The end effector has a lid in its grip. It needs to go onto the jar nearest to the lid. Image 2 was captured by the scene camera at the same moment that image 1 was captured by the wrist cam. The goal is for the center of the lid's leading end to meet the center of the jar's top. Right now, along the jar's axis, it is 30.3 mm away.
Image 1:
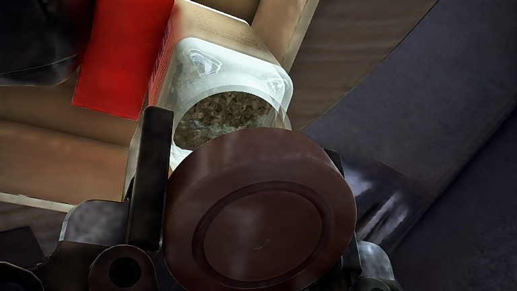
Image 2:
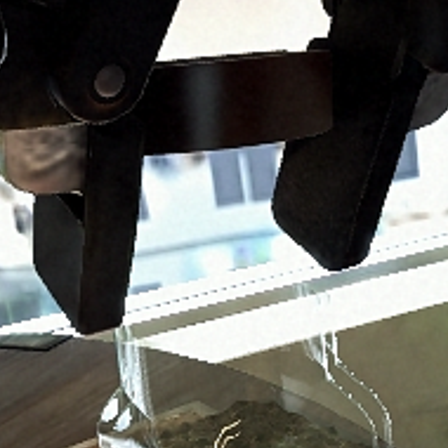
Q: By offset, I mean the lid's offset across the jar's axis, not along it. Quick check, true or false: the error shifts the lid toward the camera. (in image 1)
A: False
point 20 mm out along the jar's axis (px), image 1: [242, 180]
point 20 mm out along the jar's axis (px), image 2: [203, 198]
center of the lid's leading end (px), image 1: [252, 204]
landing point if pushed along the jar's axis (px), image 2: [223, 308]
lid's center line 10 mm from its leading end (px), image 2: [194, 75]

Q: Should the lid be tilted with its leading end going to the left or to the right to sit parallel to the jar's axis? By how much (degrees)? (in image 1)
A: 0°
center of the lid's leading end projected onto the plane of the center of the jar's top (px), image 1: [232, 146]
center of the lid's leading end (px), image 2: [199, 136]
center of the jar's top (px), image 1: [230, 144]
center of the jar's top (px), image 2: [219, 309]

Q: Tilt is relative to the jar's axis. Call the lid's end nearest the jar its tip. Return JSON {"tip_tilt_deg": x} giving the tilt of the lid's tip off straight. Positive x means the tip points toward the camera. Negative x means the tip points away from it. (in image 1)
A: {"tip_tilt_deg": 4}
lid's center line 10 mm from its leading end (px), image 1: [261, 232]
